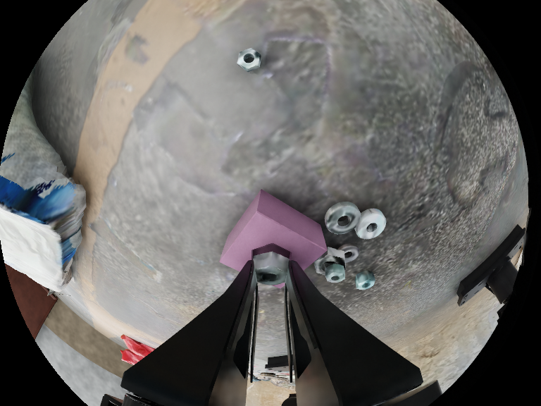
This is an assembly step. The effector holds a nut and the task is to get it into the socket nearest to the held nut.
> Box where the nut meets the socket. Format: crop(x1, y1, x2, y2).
crop(220, 210, 320, 310)
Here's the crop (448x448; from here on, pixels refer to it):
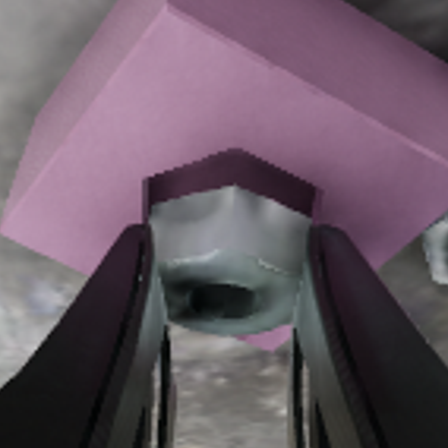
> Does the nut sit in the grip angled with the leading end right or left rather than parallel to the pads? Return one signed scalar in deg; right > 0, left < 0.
4
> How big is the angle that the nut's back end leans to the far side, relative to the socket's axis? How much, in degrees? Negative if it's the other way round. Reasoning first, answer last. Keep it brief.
If it were straight, the nut would be seen about 48° from end-on
It's seen about 57° from end-on
Its back end leans 57 - 48 = 9° to the far side, so its leading end points to the near side
Answer: 9
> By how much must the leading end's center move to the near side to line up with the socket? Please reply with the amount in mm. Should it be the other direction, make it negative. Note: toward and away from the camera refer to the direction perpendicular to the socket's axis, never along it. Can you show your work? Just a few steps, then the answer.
Leading end at (229, 232), socket at (229, 221)
Gap along the axis ≈ 1.6 mm
Pushed straight in, it lands at (230, 222)
Its miss has a component of 1.3 px to the far side
Scale that way ≈ 5.36 px/mm
Offset = 1.3 / 5.36 = 0.2 mm
Answer: 0.2
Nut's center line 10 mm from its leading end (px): (224, 302)
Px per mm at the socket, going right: 8.0
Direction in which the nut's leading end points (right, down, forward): [0.06, -0.62, 0.78]
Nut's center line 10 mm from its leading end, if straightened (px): (225, 295)
